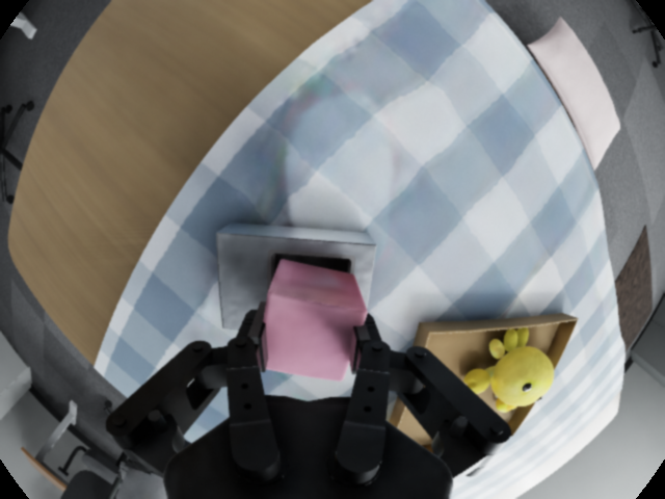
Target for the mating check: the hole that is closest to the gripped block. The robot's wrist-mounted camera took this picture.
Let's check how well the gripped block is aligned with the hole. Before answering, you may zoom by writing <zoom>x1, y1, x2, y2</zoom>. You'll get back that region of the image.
<zoom>240, 230, 380, 370</zoom>
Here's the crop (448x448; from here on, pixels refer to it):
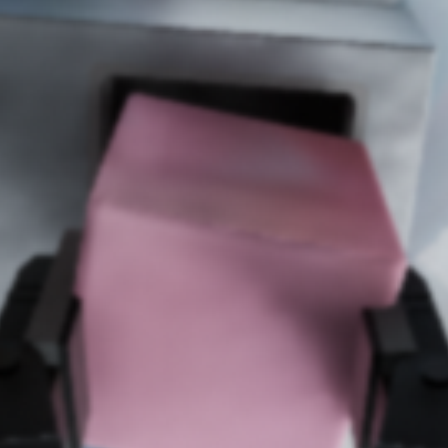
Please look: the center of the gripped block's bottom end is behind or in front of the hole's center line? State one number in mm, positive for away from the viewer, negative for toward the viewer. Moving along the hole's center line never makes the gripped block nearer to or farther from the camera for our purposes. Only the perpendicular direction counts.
+4.7
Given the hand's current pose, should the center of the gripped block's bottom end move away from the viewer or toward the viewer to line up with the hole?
toward
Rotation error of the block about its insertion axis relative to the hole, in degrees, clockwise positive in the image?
+9
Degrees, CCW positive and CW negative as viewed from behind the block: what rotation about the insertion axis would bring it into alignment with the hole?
9°
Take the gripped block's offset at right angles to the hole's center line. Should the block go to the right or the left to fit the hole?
It should go to the left.
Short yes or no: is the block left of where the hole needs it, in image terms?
No
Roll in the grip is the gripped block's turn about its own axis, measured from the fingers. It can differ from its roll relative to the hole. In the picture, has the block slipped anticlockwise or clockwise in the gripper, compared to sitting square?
clockwise
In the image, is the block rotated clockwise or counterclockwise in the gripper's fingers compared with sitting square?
clockwise
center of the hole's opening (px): (220, 200)
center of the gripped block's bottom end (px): (224, 222)
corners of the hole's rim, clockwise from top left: (101, 73), (357, 93), (330, 310), (99, 293)
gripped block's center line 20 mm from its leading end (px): (222, 271)
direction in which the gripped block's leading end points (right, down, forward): [-0.06, -0.28, 0.96]
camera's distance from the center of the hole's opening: 17.9 cm
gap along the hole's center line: 0.7 mm
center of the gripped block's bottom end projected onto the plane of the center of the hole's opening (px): (224, 221)
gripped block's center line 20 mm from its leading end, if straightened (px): (219, 271)
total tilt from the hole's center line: 1 deg
